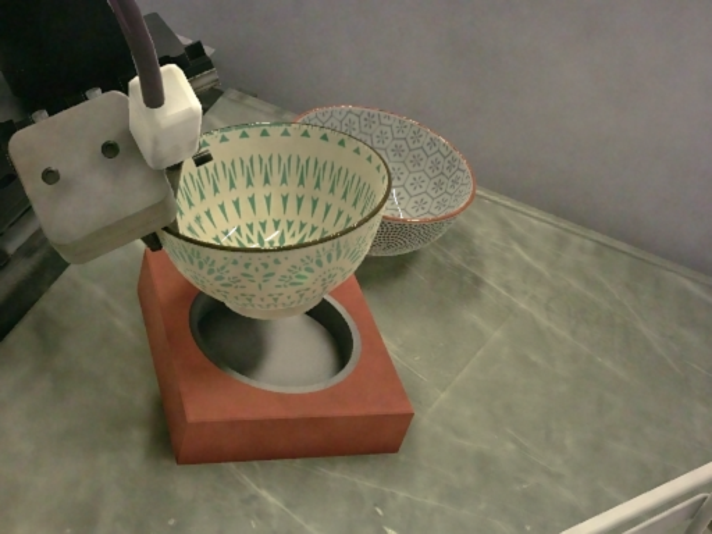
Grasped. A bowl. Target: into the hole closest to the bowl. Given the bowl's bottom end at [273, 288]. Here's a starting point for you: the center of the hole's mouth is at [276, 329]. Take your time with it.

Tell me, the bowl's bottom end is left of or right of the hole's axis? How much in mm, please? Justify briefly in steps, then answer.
Leading end at [273, 288], hole at [276, 329]
Gap along the axis ≈ 20.9 mm
Pushed straight in, it lands at [264, 318]
Its miss has a component of 13.9 px left
Scale that way ≈ 1.98 px/mm
Offset = 13.9 / 1.98 = 7.0 mm
Answer: left, 7.0 mm
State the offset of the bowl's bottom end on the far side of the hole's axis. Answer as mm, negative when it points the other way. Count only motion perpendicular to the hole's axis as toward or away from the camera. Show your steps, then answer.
Leading end at [273, 288], hole at [276, 329]
Gap along the axis ≈ 20.9 mm
Pushed straight in, it lands at [264, 318]
Its miss has a component of 6.5 px away from the camera
Scale that way ≈ 1.29 px/mm
Offset = 6.5 / 1.29 = 5.0 mm
Answer: 5.0
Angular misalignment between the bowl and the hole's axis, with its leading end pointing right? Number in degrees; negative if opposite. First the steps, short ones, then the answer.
Leading end at [273, 288]
50 mm back along its center line: [267, 202]
If it were straight, that would be at [296, 208]
The difference has a component of 29.7 px left
At about 2.13 px/mm, that's 29.7 / 2.13 = 13.9 mm
Its back end leans asin(13.9 / 50) = 16° that way, so its leading end points right
Answer: 16
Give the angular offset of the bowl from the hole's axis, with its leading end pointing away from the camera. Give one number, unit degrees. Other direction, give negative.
-1
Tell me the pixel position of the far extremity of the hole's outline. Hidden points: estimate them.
[289, 281]
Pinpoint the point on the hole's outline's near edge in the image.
[260, 382]
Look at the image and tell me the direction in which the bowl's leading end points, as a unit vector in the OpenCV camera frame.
[0.01, 0.82, 0.57]
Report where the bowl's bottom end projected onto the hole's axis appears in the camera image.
[285, 298]
